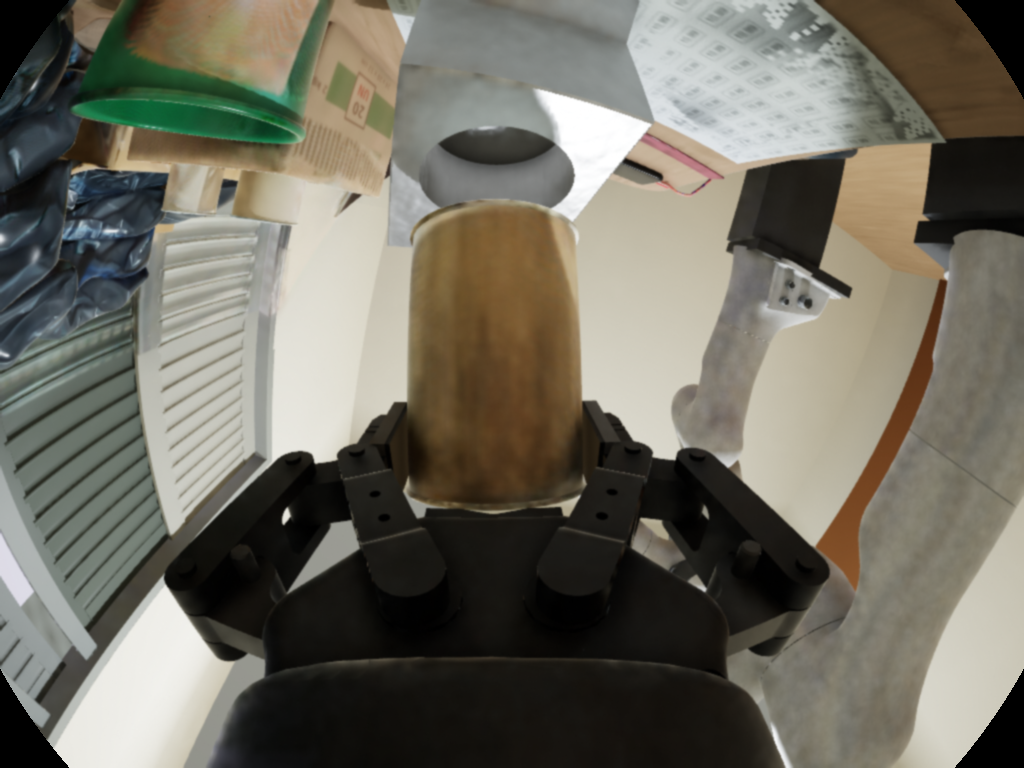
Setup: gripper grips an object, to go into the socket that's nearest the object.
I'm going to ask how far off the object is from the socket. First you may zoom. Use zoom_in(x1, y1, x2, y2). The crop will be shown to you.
zoom_in(290, 80, 850, 640)
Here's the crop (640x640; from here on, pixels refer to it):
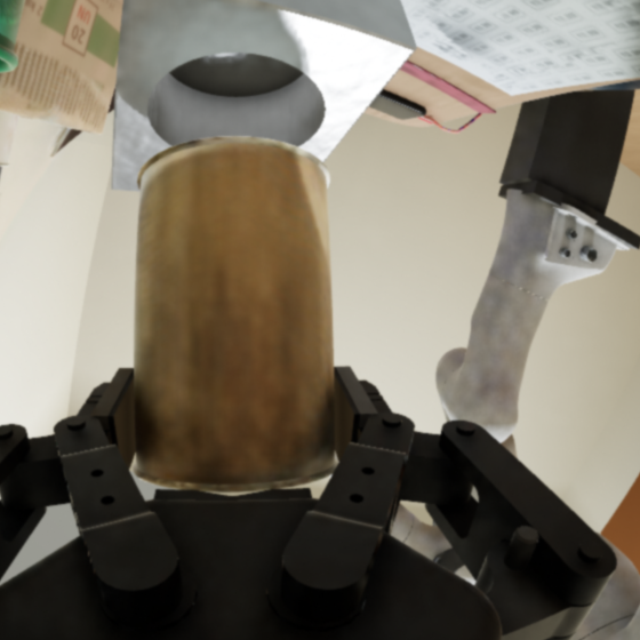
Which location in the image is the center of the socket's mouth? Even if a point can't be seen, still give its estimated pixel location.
(236, 114)
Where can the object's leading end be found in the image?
(233, 180)
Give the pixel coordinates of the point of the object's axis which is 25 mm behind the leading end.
(234, 248)
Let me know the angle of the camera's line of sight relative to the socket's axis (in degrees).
50°
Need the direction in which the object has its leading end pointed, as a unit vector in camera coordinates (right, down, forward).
[-0.02, -1.00, 0.06]
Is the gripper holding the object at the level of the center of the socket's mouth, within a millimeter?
no
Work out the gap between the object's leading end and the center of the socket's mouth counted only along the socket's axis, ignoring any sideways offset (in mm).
30 mm
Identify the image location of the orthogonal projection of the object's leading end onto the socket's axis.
(236, 180)
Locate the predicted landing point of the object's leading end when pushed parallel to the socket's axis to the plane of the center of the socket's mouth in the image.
(234, 114)
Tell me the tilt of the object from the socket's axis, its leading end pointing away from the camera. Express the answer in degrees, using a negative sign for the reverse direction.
-8
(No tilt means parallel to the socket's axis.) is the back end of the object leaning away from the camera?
yes
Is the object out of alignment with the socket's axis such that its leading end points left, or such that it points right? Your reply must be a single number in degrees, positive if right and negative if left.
-1
